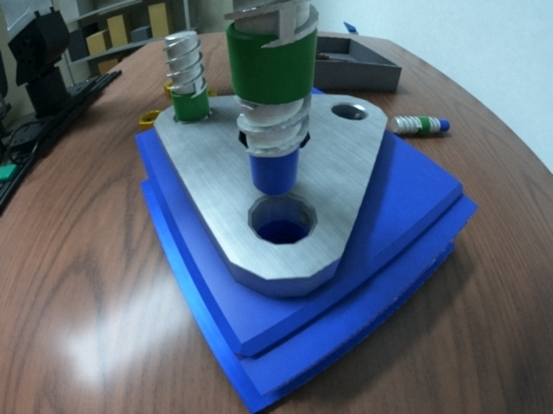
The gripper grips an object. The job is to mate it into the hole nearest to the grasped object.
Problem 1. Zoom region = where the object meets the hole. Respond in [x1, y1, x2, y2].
[120, 20, 460, 360]
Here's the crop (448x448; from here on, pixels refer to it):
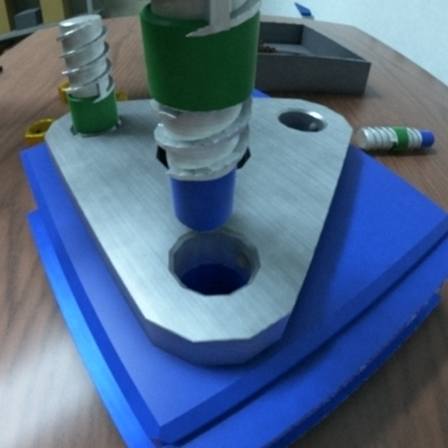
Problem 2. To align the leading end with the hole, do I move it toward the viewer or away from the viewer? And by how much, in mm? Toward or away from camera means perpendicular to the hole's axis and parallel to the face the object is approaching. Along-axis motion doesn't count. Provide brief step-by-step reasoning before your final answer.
Leading end at [203, 213], hole at [214, 258]
Gap along the axis ≈ 4.3 mm
Pushed straight in, it lands at [203, 224]
Its miss has a component of 33.7 px away from the viewer
Scale that way ≈ 2.74 px/mm
Offset = 33.7 / 2.74 = 12.3 mm
Answer: toward, 12.3 mm
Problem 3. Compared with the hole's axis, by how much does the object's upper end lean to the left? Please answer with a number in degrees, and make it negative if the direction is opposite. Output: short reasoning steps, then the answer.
Leading end at [203, 213]
50 mm back along its center line: [200, 31]
If it were straight, that would be at [204, 21]
The difference has a component of 3.5 px to the left
At about 5.55 px/mm, that's 3.5 / 5.55 = 0.6 mm
Its upper end leans asin(0.6 / 50) = 1° that way, so its leading end points to the right
Answer: +1
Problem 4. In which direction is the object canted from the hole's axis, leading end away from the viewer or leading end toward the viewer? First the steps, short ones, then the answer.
If it were straight, the object would be seen about 48° from end-on
It's seen about 39° from end-on
Its upper end leans 48 - 39 = 9° toward the viewer, so its leading end points away from the viewer
Answer: away
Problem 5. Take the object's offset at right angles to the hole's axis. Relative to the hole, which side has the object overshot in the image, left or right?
Left
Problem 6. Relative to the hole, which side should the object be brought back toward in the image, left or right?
Right
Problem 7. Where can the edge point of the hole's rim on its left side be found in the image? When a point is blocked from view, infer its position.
[169, 257]
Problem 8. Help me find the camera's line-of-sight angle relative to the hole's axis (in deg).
40°
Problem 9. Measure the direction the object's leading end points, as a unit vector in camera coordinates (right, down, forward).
[0.01, 0.56, 0.83]
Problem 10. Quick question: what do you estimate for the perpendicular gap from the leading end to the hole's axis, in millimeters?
12.6 mm
